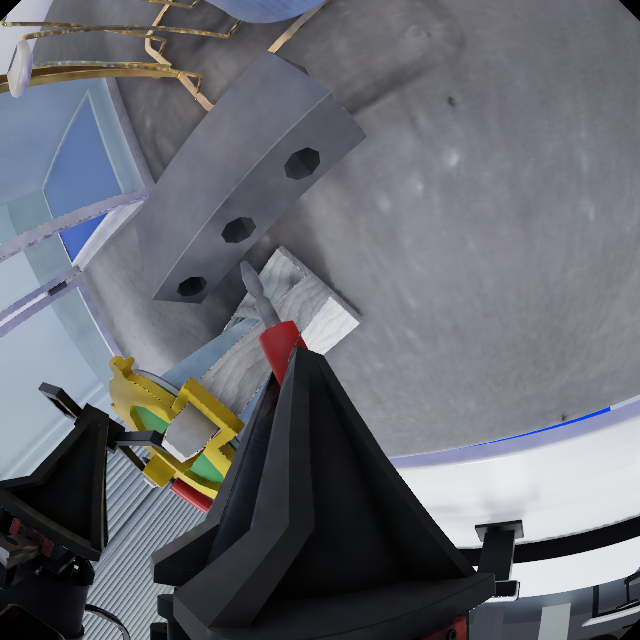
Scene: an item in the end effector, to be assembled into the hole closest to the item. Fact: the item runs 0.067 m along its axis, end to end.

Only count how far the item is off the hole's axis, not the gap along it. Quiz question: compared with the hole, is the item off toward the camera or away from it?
Toward it
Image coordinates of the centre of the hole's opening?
x=238, y=230
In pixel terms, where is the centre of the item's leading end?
x=243, y=262
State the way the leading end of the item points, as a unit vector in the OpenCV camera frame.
[-0.47, -0.83, 0.29]
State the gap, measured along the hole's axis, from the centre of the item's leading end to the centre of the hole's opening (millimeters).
18.4 mm
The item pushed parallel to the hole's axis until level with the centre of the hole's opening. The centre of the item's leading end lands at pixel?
x=228, y=231
